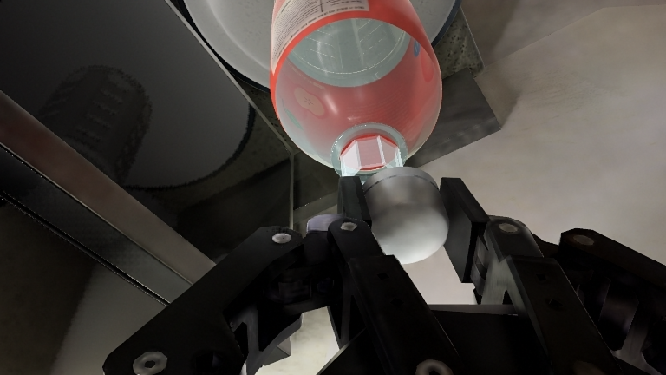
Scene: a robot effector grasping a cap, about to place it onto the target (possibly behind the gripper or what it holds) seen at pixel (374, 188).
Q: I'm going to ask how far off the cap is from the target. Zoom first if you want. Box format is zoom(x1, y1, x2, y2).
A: zoom(290, 110, 470, 290)
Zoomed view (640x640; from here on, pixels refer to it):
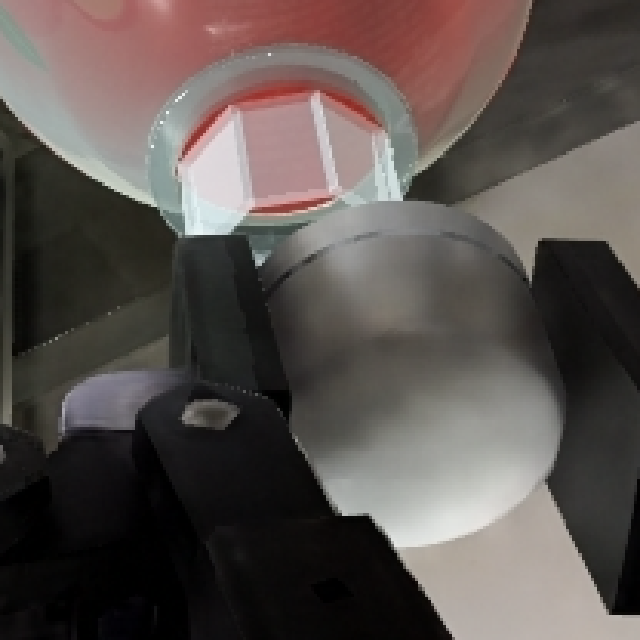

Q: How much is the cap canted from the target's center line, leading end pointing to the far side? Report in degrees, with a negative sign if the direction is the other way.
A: 4

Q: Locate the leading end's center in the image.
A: (383, 316)

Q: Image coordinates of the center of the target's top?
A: (302, 277)

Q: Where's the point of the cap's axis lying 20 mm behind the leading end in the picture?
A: (415, 449)

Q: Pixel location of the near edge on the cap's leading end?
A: (362, 201)

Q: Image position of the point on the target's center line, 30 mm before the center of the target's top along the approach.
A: (338, 486)

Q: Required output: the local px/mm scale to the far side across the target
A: 6.7

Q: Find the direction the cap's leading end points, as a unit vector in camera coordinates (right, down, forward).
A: [-0.04, -0.62, 0.78]

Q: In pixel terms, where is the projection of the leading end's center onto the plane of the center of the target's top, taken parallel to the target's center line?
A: (373, 272)
